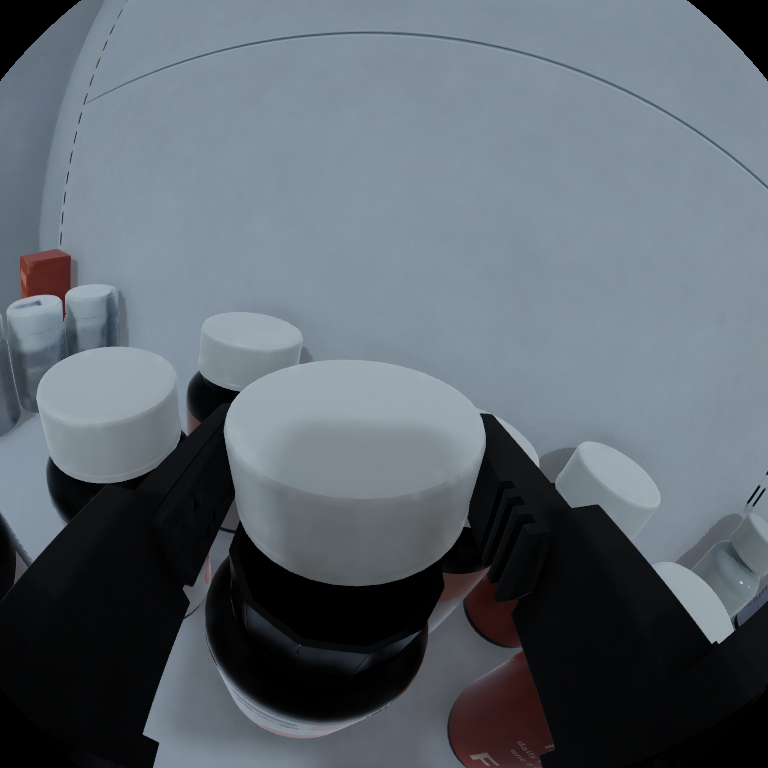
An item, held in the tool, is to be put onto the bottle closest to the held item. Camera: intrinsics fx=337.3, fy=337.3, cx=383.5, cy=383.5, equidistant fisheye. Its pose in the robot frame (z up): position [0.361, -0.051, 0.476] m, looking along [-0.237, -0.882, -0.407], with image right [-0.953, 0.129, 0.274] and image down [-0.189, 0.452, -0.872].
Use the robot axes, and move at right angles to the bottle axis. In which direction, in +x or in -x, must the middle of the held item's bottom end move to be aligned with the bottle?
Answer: +x
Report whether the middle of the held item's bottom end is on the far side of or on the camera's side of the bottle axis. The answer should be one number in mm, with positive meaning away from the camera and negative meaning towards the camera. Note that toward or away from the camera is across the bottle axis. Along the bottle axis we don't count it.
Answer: +12.9
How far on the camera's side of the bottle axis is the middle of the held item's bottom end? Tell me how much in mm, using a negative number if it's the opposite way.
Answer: -12.9
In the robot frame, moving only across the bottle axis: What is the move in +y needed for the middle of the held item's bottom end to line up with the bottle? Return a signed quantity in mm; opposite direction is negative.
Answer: +12.9
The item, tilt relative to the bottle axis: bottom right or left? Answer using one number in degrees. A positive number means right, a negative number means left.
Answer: +11
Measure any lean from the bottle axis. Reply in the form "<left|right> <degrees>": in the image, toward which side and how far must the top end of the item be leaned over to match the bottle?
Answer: right 11
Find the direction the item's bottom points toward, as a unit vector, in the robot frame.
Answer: [-0.19, 0.03, -0.98]
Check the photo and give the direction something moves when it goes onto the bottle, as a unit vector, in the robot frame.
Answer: [0.00, 0.00, -1.00]
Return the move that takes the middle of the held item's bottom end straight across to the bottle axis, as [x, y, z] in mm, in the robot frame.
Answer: [1.7, 12.9, 0.0]
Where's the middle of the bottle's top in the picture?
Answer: (341, 552)
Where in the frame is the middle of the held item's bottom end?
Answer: (352, 486)
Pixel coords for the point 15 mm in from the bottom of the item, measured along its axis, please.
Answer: (355, 425)
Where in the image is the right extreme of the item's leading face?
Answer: (467, 503)
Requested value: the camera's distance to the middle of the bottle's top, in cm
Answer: 6.7 cm
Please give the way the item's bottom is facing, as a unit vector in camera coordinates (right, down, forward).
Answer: [-0.08, 0.90, 0.42]
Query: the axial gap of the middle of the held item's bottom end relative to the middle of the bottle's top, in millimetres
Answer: 6.0 mm
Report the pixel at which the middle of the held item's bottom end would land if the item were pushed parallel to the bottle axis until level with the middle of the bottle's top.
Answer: (346, 505)
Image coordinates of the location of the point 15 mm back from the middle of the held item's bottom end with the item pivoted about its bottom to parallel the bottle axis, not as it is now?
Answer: (371, 428)
